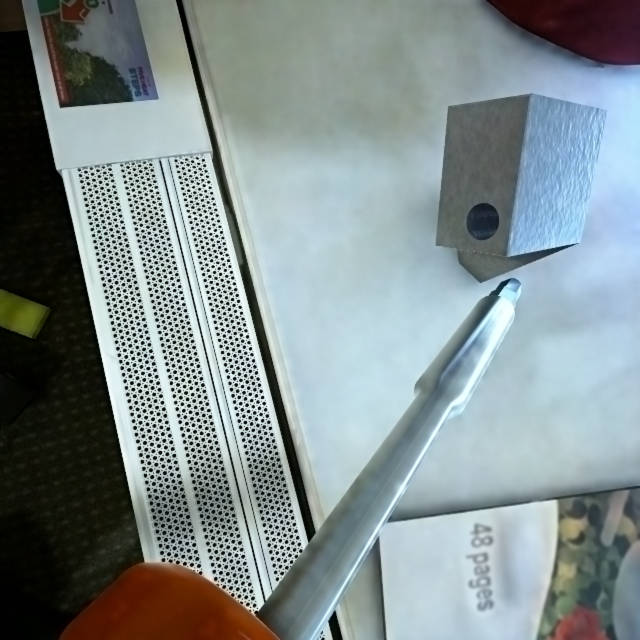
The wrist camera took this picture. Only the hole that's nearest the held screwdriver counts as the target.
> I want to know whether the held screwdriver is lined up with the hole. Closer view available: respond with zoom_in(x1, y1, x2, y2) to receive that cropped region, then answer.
zoom_in(350, 140, 640, 430)
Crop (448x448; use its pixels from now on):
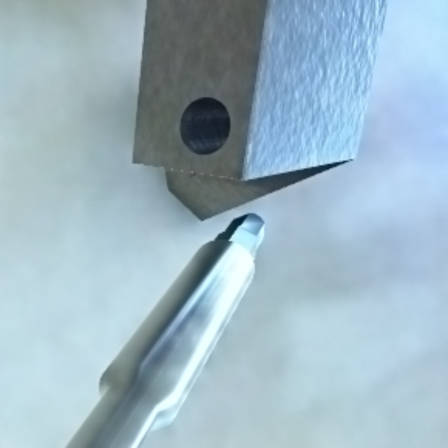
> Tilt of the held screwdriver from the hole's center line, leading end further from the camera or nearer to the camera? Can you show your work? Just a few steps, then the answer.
Leading end at (254, 218)
50 mm back along its center line: (162, 357)
If it were straight, that would be at (54, 271)
The difference has a component of 77.8 px nearer to the camera
At about 6.02 px/mm, that's 77.8 / 6.02 = 12.9 mm
Its back end leans asin(12.9 / 50) = 15° that way, so its leading end points further from the camera
Final answer: Further
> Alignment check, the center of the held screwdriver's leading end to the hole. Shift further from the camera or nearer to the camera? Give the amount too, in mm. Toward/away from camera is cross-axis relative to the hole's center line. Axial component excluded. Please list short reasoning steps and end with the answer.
Leading end at (254, 218), hole at (204, 126)
Gap along the axis ≈ 0.4 mm
Pushed straight in, it lands at (255, 218)
Its miss has a component of 38.4 px nearer to the camera
Scale that way ≈ 5.18 px/mm
Offset = 38.4 / 5.18 = 7.4 mm
Final answer: 7.4 mm further
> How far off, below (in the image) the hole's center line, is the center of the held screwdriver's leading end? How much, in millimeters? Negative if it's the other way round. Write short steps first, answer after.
Leading end at (254, 218), hole at (204, 126)
Gap along the axis ≈ 0.4 mm
Pushed straight in, it lands at (255, 218)
Its miss has a component of 99.9 px toward the bottom of the picture
Scale that way ≈ 5.54 px/mm
Offset = 99.9 / 5.54 = 18.0 mm
Final answer: 18.0
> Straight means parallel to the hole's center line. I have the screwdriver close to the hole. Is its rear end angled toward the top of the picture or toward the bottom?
Bottom
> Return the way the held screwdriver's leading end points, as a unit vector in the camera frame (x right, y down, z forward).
[0.56, -0.40, 0.72]
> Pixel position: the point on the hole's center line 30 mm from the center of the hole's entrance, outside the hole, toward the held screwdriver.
(94, 137)
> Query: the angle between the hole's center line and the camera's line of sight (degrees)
33
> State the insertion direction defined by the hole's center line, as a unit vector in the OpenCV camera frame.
[0.80, -0.19, 0.57]
